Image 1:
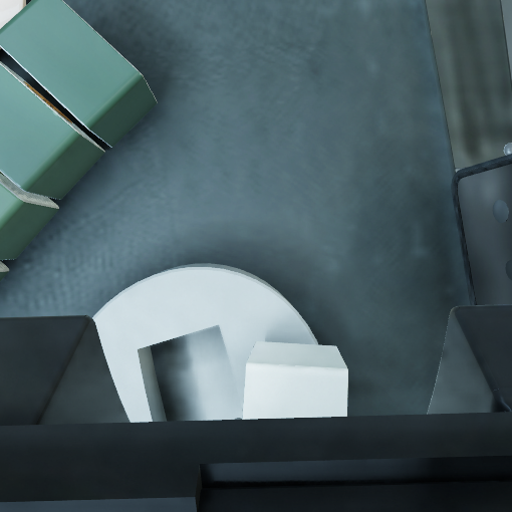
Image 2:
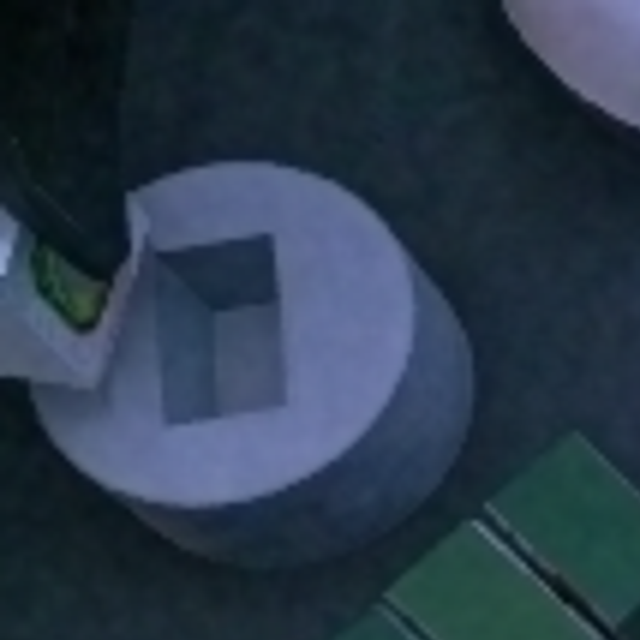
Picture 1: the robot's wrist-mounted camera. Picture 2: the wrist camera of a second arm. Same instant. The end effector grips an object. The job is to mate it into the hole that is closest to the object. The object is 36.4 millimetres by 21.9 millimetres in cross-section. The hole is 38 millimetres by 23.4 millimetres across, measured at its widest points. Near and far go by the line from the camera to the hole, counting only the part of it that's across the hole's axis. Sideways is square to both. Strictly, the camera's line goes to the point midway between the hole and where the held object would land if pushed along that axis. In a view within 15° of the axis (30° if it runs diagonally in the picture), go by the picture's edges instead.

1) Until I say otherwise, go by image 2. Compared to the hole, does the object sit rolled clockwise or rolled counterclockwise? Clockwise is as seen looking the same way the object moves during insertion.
Clockwise
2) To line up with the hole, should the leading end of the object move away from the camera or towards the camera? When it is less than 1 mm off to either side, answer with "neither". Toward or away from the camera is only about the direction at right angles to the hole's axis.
Towards
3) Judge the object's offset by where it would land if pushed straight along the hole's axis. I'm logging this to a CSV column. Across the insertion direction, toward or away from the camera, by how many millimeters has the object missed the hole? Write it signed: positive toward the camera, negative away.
-20.2
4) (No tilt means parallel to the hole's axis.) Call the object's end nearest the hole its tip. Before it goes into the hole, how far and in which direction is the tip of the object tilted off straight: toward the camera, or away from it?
5.3° away from the camera
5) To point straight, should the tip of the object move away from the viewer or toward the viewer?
toward
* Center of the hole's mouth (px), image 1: (195, 408)
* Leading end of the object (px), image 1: (292, 417)
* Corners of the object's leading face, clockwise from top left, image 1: (256, 340), (336, 345), (330, 498), (246, 492)
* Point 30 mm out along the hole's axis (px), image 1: (187, 444)
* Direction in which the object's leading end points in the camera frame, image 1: [0.01, 0.21, 0.98]
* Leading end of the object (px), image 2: (67, 295)
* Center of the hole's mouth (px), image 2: (219, 329)
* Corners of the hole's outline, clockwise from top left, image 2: (151, 253), (274, 232), (288, 406), (162, 428)
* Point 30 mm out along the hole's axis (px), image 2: (132, 243)
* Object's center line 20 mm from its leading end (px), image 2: (13, 241)
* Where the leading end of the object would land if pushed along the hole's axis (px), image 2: (89, 315)
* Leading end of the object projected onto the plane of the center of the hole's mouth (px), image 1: (289, 409)
